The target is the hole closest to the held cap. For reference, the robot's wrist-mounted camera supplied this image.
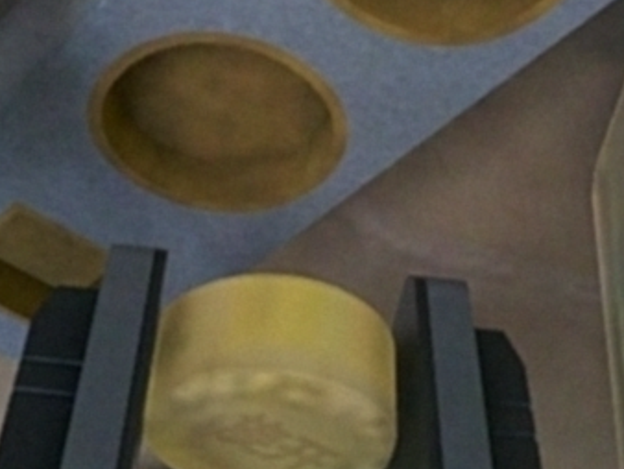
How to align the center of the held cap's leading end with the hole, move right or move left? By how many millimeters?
11.3 mm left

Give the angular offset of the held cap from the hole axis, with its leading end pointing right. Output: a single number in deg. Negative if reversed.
-1

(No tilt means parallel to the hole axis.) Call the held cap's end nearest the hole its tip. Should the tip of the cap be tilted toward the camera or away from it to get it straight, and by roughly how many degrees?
Away from the camera, 2°

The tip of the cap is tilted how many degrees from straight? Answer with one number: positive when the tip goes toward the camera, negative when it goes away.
+2°

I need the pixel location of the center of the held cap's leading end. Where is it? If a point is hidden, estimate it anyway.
[274, 340]

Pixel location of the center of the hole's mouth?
[217, 128]

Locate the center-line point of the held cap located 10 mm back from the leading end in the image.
[267, 412]

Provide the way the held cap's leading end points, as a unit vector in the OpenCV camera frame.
[0.02, -0.69, 0.72]

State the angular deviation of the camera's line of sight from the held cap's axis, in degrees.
57

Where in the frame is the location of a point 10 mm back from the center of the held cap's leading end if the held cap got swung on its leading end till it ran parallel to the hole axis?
[267, 410]

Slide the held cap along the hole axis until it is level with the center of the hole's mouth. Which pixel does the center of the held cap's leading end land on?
[295, 137]
